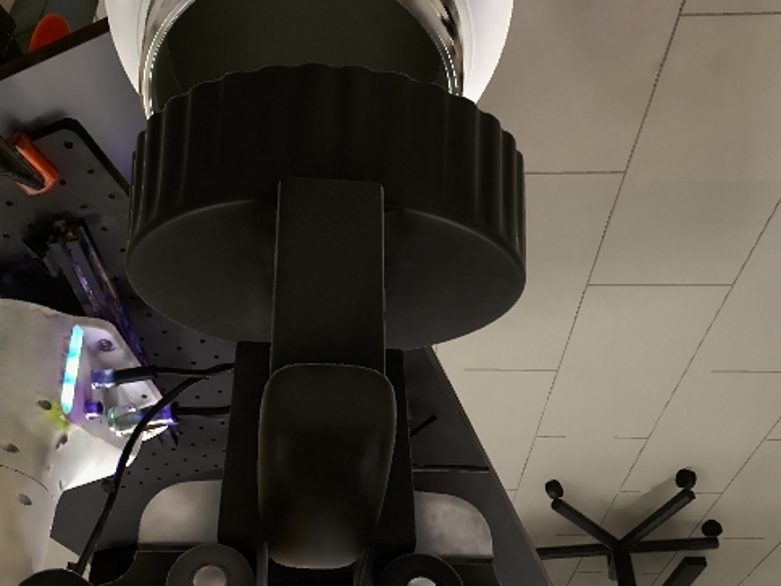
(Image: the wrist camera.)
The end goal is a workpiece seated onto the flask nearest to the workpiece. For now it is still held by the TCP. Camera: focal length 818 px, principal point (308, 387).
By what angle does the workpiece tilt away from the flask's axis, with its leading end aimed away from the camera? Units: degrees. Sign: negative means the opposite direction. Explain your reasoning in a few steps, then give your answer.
If it were straight, the workpiece would be seen about 40° from end-on
It's seen about 60° from end-on
Its tail end leans 60 - 40 = 20° further from the camera, so its leading end points nearer to the camera
Answer: -20

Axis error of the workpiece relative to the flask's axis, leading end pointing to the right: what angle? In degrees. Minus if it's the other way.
0

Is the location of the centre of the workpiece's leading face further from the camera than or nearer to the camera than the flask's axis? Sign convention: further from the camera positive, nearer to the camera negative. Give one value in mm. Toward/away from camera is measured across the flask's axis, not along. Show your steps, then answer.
Leading end at (327, 182), flask at (299, 114)
Gap along the axis ≈ 19.9 mm
Pushed straight on, it lands at (330, 114)
Its miss has a component of 1.8 px nearer to the camera
Scale that way ≈ 4.36 px/mm
Offset = 1.8 / 4.36 = 0.4 mm
Answer: -0.4

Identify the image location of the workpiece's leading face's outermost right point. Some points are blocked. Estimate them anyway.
(517, 195)

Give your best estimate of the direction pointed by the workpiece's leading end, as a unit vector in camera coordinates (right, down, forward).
[0.06, -0.96, 0.28]

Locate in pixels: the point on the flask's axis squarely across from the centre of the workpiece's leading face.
(293, 182)
